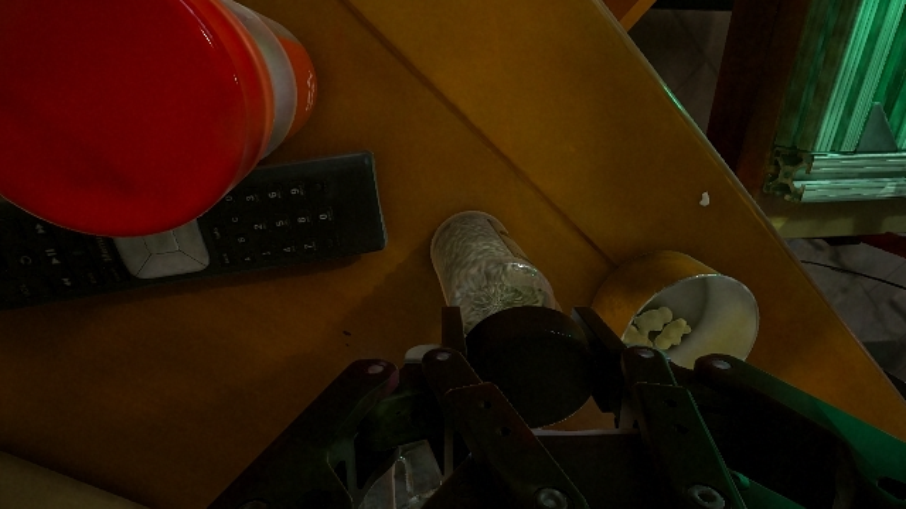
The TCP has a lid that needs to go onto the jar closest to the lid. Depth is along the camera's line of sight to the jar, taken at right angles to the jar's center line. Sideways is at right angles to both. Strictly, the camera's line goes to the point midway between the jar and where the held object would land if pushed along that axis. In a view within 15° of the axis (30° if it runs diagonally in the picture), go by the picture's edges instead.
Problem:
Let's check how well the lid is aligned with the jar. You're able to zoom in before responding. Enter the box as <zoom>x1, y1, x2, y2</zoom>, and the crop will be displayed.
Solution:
<zoom>390, 210, 640, 460</zoom>
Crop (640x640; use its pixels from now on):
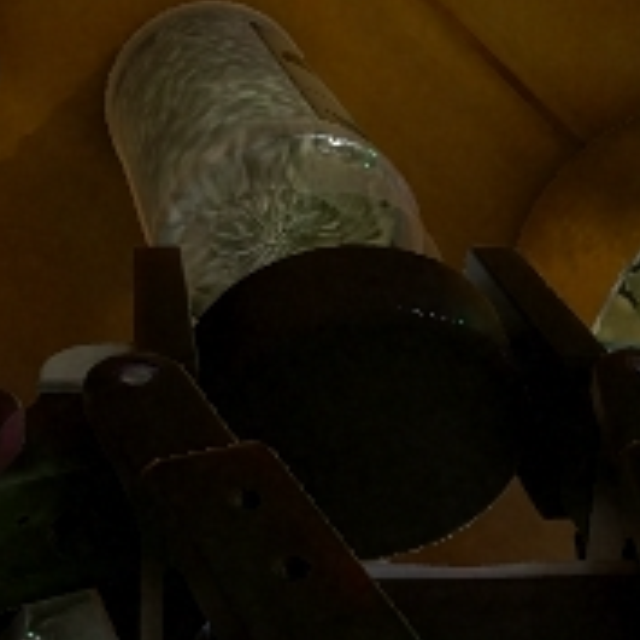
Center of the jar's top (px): (293, 264)
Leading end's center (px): (341, 376)
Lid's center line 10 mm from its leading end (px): (354, 430)
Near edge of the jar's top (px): (237, 155)
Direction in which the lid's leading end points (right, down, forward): [-0.03, -0.50, 0.87]
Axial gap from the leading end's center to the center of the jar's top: 29.3 mm
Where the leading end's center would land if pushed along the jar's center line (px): (285, 267)
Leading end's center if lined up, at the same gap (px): (350, 372)
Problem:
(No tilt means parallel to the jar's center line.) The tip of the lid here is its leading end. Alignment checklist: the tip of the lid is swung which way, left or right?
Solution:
right
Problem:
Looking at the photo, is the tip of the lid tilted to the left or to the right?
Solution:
To the right.
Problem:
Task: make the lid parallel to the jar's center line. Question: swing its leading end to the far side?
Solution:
Yes
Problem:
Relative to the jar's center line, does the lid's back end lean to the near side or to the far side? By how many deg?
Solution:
Far side, 3.1°
